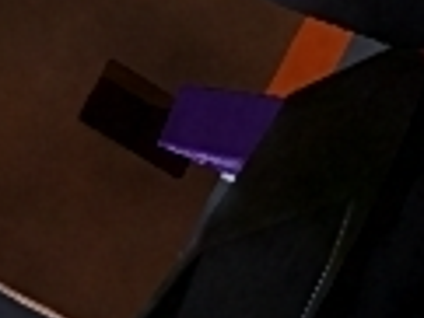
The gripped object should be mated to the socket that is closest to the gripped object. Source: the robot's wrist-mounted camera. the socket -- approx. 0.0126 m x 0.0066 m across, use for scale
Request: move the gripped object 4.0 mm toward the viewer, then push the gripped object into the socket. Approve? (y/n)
No. Tilt the gripped object's rear end 7° away from the viewer, pivoting on its leading end. Twist it 7° clockwise, as seen from its rear end. Then make that move, and push it straight in.
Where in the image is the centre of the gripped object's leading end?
(225, 137)
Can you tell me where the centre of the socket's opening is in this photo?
(145, 119)
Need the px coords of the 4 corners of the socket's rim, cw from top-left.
(110, 56), (212, 120), (180, 181), (76, 118)
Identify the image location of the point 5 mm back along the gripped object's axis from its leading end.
(245, 141)
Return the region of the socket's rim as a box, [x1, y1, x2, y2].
[76, 56, 212, 181]
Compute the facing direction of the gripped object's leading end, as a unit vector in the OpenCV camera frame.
[-0.39, -0.04, 0.92]
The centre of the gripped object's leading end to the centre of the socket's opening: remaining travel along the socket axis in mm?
8.8 mm
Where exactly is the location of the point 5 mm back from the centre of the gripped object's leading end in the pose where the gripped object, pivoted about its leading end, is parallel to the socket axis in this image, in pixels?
(251, 144)
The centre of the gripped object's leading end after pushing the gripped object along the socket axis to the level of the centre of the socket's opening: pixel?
(182, 127)
